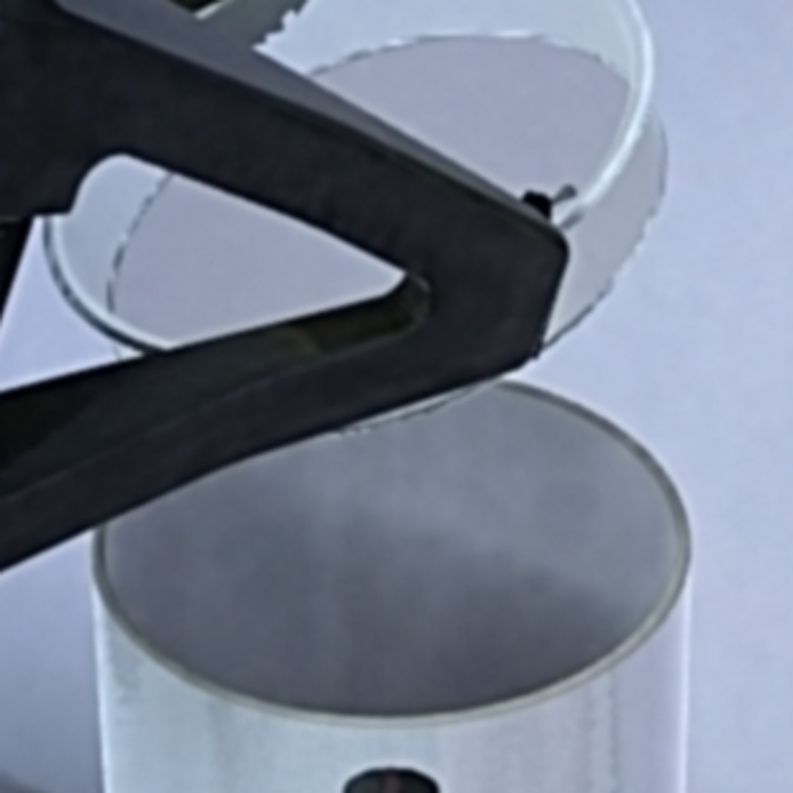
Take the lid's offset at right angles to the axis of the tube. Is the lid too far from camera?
No
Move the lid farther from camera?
Yes
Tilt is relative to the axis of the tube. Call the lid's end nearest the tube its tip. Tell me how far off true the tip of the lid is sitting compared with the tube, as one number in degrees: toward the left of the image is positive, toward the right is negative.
-18°
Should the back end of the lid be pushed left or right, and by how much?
Right, 18°
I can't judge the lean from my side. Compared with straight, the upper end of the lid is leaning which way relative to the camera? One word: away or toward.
toward
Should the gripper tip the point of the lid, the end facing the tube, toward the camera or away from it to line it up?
Toward the camera
